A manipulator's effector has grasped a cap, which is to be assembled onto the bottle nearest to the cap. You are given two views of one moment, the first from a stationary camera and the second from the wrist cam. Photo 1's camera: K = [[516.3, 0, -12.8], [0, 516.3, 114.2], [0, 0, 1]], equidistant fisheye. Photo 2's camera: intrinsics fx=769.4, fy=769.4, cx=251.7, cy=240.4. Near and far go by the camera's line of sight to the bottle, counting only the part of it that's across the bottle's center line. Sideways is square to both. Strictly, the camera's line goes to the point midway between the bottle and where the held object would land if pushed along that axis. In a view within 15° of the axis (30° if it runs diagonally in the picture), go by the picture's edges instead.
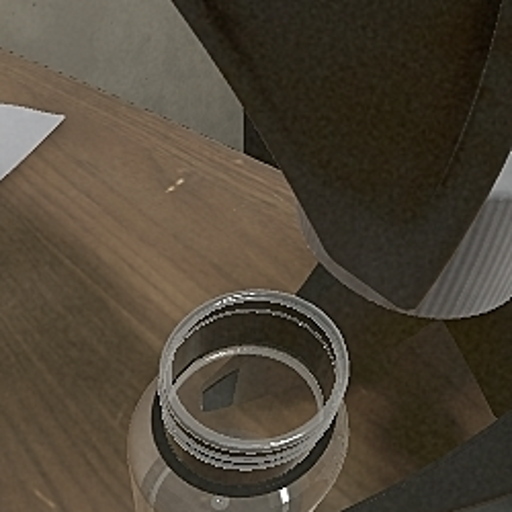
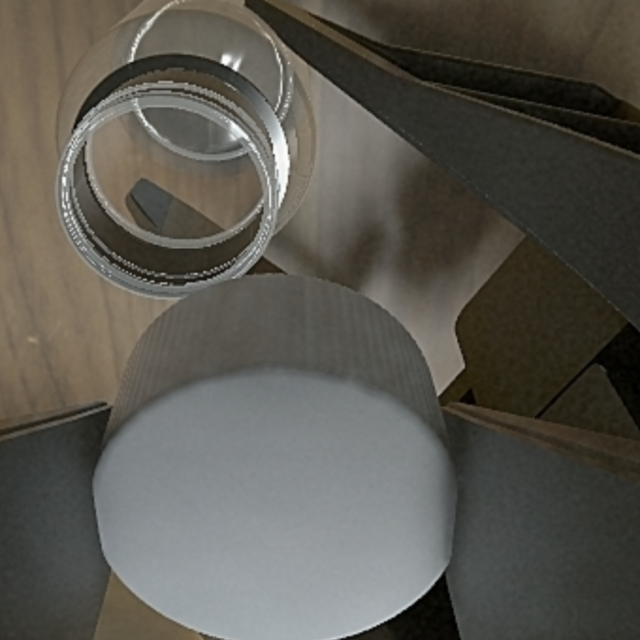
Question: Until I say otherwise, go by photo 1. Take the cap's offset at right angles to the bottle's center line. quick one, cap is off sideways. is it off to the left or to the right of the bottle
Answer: to the right

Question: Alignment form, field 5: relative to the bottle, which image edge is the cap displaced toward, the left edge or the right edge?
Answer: Right edge
